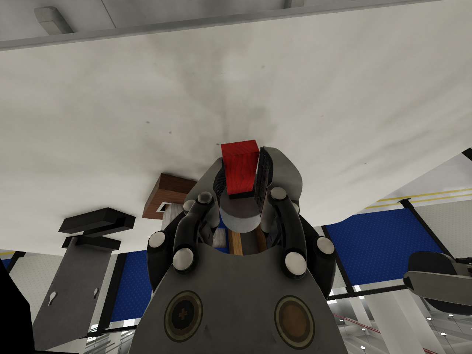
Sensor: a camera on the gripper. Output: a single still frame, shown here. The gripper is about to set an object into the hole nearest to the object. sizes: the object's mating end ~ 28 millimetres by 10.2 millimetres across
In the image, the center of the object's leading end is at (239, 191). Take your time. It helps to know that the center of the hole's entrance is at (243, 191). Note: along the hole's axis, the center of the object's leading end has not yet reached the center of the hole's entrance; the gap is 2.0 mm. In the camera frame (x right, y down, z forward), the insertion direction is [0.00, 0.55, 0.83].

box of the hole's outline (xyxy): [227, 184, 258, 199]
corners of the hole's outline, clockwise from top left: (227, 187), (256, 184), (258, 196), (229, 199)
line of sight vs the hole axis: 28°
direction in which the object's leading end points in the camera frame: [0.02, 0.56, 0.83]
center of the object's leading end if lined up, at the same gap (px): (243, 191)
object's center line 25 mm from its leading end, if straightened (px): (240, 179)
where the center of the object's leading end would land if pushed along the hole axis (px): (239, 192)
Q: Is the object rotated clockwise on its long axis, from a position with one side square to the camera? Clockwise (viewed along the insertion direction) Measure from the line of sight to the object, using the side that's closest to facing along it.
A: no
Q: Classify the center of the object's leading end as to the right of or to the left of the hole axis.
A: left
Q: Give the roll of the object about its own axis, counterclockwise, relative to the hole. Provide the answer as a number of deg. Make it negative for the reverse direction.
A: 3
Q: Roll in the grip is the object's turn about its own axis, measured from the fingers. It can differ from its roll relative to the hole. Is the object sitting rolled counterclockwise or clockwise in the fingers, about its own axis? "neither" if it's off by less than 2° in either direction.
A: counterclockwise
